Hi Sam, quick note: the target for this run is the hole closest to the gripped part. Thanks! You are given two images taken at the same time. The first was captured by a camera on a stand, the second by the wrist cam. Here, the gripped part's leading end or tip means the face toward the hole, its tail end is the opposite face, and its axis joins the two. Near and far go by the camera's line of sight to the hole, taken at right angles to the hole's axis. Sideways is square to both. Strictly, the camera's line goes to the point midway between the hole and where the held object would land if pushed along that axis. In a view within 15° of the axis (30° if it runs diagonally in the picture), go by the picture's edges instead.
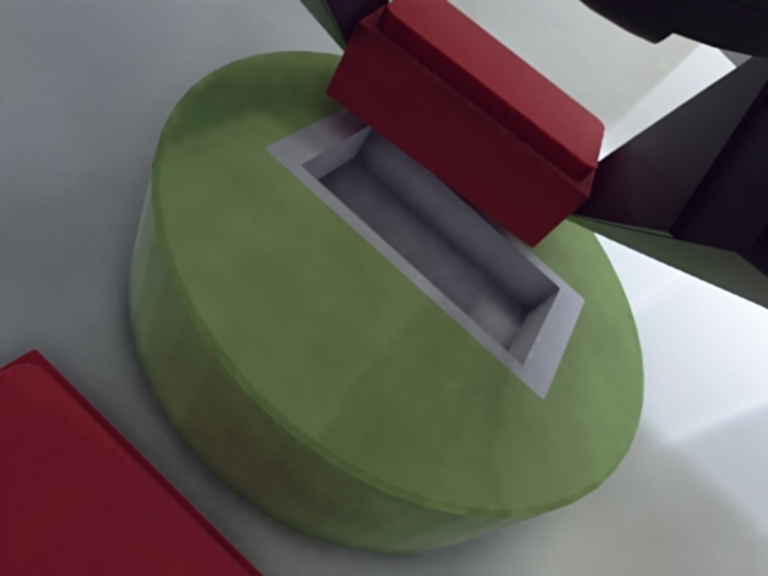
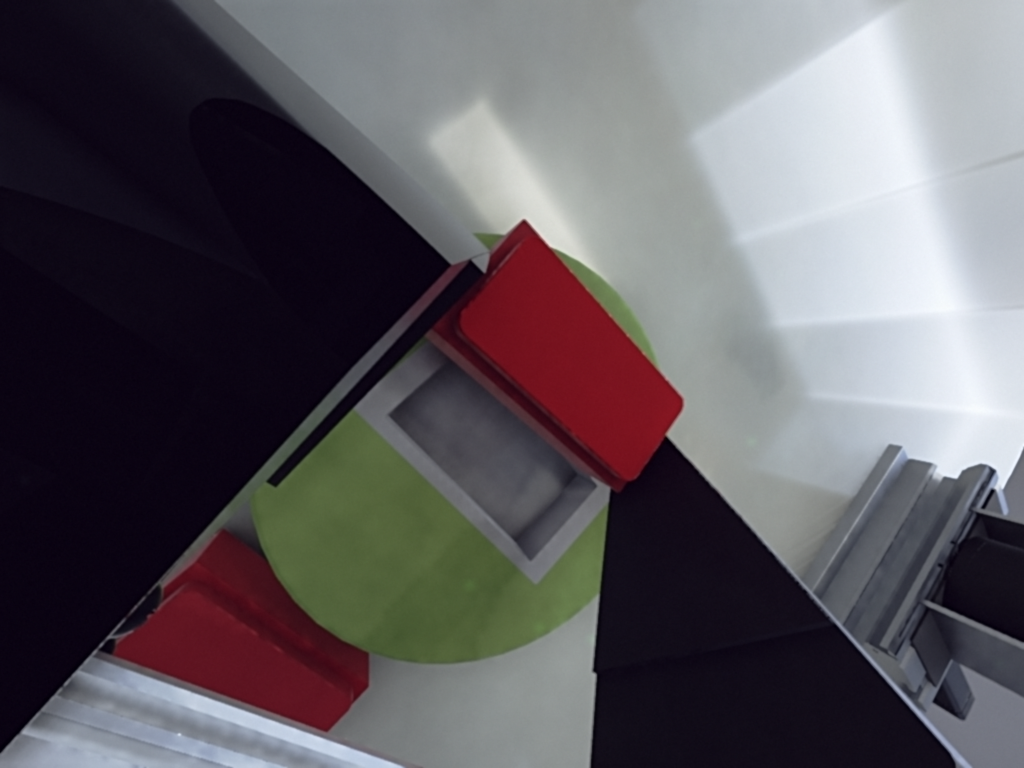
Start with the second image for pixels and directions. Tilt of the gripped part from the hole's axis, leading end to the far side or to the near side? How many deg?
0.8° to the far side

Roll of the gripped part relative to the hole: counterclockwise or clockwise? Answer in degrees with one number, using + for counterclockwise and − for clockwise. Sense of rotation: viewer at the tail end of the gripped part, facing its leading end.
8.3

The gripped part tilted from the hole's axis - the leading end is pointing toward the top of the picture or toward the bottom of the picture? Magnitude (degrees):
0.7° up

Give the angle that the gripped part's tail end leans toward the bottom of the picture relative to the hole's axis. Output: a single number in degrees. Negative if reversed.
0.7
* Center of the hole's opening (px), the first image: (441, 232)
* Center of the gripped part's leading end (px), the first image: (449, 145)
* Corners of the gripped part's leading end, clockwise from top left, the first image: (324, 93), (375, 53), (552, 188), (532, 249)
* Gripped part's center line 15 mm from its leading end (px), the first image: (482, 100)
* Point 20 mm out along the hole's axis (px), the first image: (493, 173)
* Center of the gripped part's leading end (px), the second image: (541, 365)
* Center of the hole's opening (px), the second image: (504, 455)
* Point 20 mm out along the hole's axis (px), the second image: (533, 477)
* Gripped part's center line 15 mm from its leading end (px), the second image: (567, 367)
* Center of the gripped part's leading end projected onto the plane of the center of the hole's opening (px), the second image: (534, 364)
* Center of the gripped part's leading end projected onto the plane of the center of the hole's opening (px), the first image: (440, 157)
